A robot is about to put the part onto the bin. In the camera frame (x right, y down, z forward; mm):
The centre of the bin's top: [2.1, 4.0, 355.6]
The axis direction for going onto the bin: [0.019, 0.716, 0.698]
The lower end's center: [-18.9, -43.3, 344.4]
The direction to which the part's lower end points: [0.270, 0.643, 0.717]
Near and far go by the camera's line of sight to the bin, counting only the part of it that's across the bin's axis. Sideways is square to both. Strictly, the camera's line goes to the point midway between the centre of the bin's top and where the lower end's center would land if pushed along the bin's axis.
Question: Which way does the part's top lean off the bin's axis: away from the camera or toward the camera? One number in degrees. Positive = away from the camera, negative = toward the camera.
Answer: -3.1
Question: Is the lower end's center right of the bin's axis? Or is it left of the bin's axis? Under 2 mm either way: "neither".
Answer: left
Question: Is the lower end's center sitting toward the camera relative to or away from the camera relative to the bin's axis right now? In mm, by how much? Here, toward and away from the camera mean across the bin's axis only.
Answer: away, 26 mm
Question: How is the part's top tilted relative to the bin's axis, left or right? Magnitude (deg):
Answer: left, 14.8 degrees
